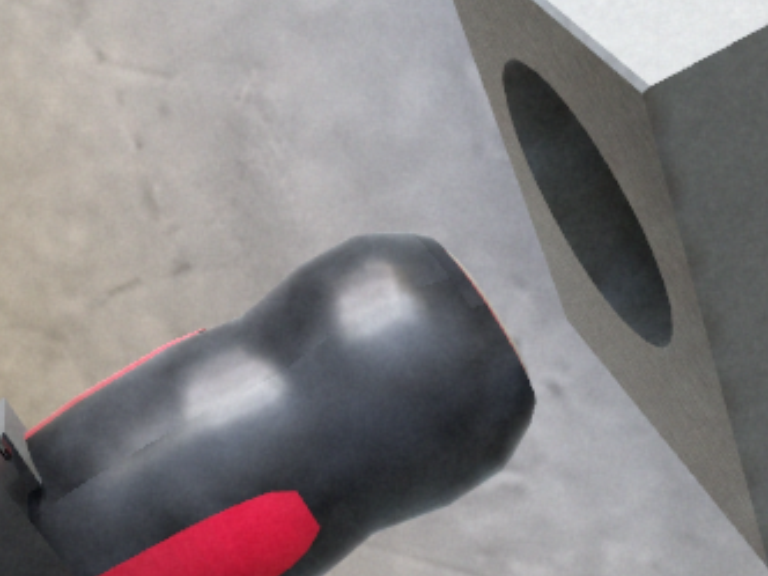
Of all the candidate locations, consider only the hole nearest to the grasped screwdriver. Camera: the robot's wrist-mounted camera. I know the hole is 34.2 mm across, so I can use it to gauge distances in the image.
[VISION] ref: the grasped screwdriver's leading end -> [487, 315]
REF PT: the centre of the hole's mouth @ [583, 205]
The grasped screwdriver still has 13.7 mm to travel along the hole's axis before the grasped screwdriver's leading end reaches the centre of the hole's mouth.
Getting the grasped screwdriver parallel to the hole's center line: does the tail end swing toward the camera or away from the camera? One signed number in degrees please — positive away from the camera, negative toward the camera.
1

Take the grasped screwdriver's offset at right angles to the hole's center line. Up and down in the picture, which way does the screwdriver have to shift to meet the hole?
Up

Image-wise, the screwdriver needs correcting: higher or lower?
Higher

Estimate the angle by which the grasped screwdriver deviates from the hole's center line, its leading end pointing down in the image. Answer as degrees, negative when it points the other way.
-4

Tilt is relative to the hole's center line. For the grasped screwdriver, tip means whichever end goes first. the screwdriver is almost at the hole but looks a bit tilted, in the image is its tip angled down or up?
its tip is angled up.
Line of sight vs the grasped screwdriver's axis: 82°
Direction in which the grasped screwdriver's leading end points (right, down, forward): [0.84, -0.52, -0.12]
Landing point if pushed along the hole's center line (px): [604, 256]
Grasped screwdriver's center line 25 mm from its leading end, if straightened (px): [283, 419]
